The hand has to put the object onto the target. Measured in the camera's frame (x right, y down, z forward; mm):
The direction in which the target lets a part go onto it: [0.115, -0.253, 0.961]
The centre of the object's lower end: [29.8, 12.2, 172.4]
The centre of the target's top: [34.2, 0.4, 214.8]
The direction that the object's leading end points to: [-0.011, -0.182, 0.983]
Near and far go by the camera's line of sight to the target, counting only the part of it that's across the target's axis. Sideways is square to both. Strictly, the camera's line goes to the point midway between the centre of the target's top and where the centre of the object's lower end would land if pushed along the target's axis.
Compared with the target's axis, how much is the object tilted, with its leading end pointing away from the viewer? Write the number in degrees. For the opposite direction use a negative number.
3
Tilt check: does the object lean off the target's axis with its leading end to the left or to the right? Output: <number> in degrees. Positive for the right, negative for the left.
-8
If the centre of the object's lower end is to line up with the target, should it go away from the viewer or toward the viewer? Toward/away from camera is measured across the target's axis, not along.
toward
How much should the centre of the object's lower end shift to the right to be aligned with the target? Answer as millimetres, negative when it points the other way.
-0.6
